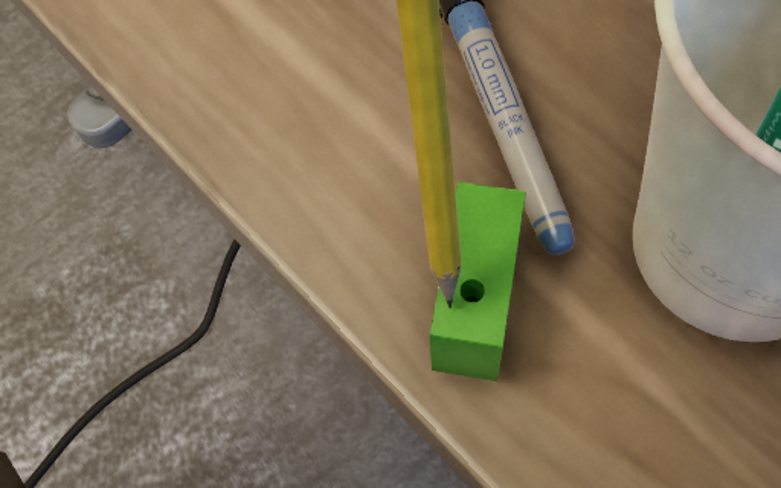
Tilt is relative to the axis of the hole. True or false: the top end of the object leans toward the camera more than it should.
False
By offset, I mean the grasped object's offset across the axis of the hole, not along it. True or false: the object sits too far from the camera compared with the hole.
False
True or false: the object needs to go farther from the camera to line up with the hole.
True
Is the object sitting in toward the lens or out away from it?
in
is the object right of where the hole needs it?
no
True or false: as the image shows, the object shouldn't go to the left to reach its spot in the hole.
True
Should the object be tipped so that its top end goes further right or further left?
right
